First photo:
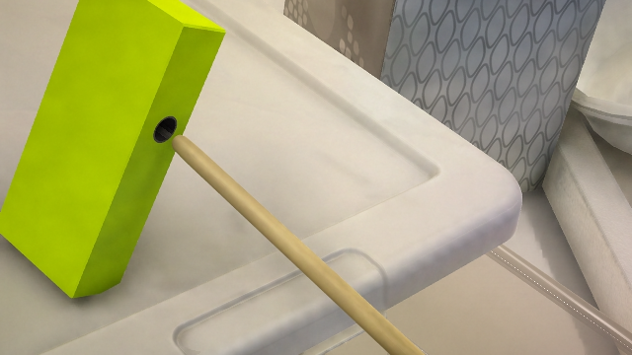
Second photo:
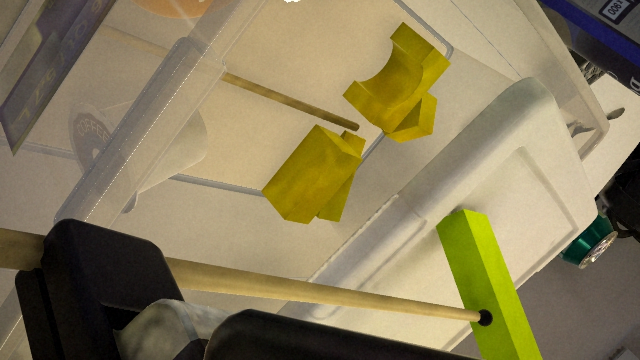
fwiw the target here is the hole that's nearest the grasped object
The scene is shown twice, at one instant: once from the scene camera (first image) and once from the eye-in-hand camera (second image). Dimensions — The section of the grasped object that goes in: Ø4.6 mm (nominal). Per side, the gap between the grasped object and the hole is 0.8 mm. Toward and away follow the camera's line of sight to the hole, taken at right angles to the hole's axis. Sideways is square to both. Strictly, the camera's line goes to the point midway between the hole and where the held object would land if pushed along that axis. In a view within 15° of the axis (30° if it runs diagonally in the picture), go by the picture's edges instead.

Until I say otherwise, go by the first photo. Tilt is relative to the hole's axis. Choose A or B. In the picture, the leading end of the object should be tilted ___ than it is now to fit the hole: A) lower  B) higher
A
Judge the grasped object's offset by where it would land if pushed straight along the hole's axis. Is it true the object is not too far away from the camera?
No
